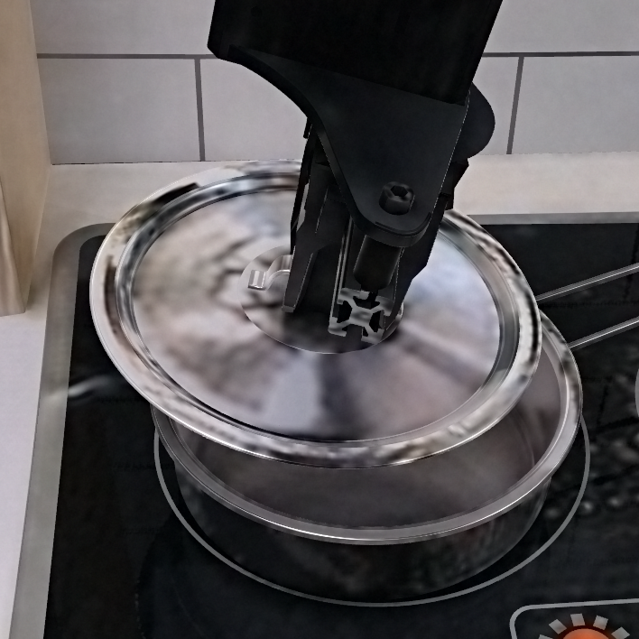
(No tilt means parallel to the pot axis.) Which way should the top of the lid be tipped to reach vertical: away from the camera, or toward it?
away

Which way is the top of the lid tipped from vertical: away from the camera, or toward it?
toward

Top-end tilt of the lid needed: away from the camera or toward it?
The top end needs tilting 2° away from the camera.

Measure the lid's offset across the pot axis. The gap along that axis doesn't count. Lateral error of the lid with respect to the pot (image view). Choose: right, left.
Left

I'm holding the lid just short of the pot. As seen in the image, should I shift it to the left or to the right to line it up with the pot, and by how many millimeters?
To the right, 11.2 mm

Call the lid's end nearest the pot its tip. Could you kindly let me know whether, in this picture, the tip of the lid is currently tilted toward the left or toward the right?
The tip is tilted toward the left.

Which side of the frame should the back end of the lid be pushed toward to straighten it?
Left

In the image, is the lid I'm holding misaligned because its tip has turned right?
No

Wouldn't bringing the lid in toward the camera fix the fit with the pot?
Yes
